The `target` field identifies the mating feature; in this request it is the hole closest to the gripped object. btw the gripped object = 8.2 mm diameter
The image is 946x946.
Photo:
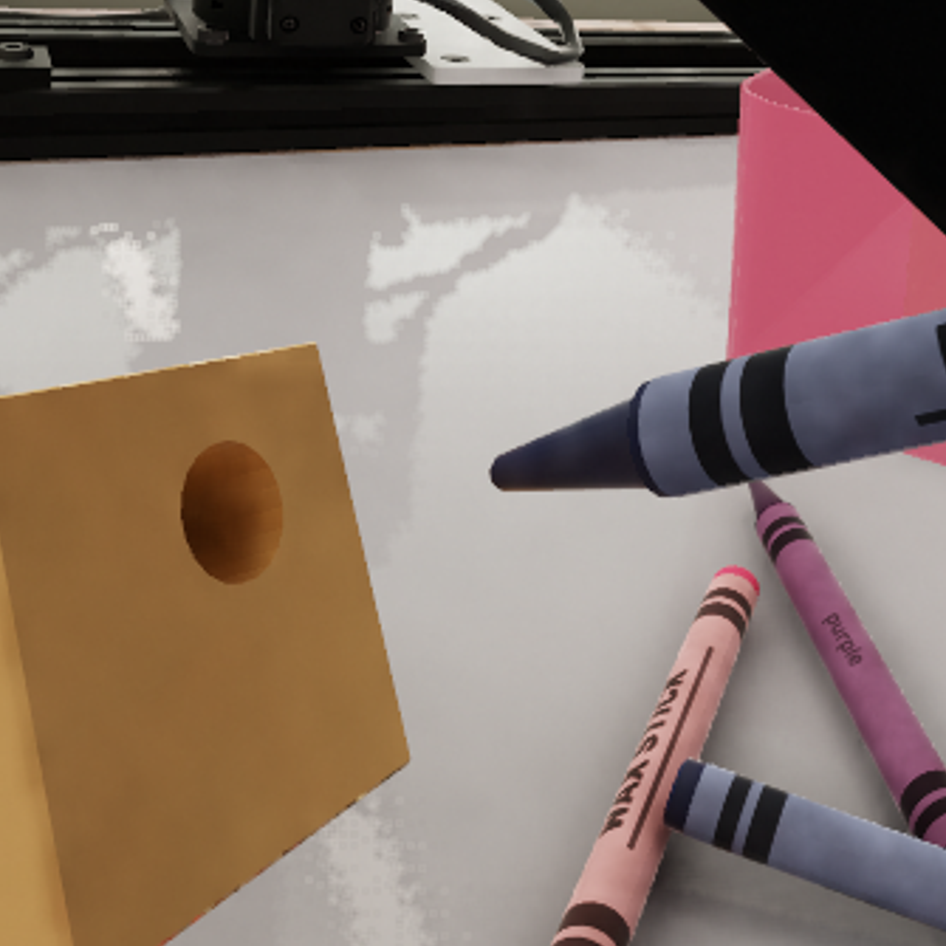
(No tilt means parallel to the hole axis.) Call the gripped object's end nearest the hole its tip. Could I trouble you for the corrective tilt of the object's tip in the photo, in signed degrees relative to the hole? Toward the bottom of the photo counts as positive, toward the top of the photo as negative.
+3.3°

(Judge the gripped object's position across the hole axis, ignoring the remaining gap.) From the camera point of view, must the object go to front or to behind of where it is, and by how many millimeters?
To front, 3.3 mm

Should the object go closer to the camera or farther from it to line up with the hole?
Closer

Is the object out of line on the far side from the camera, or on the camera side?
On the far side from the camera, 3.3 mm.

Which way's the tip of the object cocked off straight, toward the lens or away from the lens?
Away

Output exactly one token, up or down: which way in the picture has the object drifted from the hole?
down

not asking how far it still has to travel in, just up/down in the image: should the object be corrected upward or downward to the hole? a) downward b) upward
b
